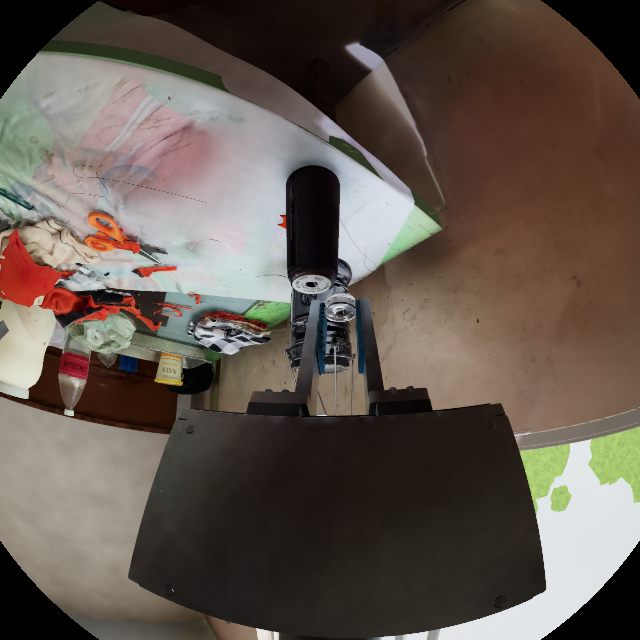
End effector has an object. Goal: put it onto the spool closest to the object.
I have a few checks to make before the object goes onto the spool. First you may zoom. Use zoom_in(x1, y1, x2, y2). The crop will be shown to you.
zoom_in(260, 180, 450, 370)
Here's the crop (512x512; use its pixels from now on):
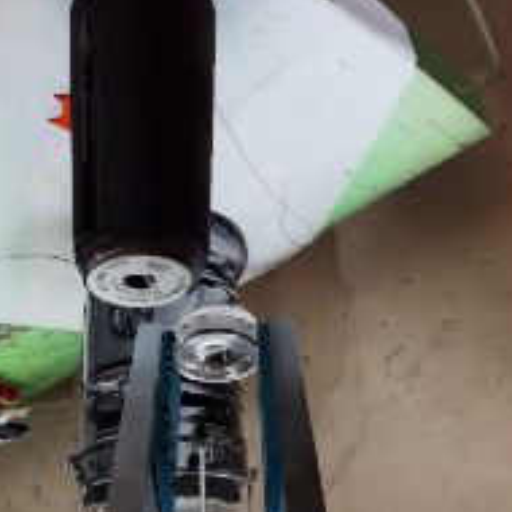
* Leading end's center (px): x=215, y=327
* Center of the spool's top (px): x=141, y=281
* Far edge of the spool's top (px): x=144, y=307
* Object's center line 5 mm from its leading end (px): x=215, y=343
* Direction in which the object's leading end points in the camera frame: [0.02, -0.84, 0.54]
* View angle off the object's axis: 53 degrees
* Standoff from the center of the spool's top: 17 mm
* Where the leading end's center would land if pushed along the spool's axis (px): x=213, y=270
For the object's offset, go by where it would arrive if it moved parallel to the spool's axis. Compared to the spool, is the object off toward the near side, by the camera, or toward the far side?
Toward the near side, 5 mm.
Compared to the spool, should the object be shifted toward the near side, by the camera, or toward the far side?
Toward the far side, 5 mm.
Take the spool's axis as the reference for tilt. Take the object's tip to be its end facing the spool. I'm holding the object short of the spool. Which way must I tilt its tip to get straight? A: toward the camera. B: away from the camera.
A
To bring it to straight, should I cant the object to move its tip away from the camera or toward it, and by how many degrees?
Tip toward the camera, 12°
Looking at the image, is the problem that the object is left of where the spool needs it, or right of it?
It's right of it.
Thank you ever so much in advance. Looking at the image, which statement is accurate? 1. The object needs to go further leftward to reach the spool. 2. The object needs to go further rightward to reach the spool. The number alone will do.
1
